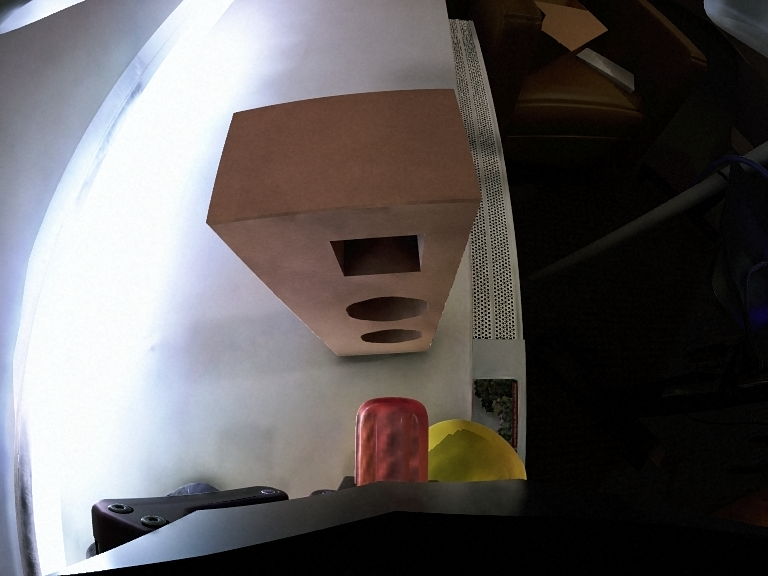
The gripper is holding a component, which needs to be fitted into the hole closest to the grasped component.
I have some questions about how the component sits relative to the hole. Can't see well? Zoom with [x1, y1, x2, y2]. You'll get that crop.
[280, 290, 520, 530]
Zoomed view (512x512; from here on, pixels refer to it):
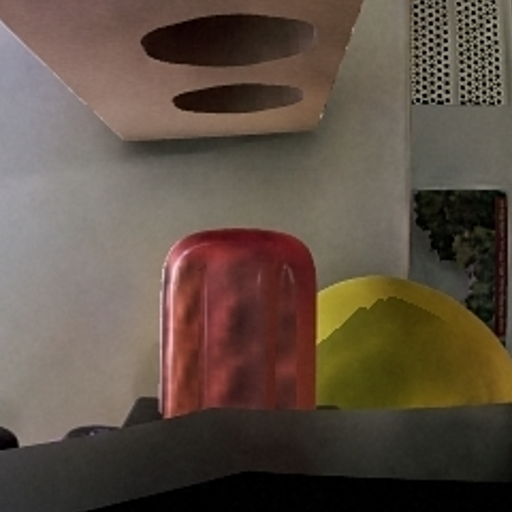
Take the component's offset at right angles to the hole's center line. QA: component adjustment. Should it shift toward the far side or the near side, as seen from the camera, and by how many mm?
Near side, 6.1 mm
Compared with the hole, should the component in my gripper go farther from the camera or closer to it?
It should go closer to the camera.
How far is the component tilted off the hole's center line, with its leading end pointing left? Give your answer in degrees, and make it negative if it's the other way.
-3.4
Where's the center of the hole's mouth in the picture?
(229, 43)
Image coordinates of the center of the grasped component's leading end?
(240, 228)
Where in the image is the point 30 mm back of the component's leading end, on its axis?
(239, 386)
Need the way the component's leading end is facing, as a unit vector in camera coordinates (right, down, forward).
[0.01, -0.94, 0.35]
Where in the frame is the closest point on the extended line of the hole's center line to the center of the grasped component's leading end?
(240, 227)
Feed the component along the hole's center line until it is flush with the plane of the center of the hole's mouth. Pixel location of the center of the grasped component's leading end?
(230, 52)
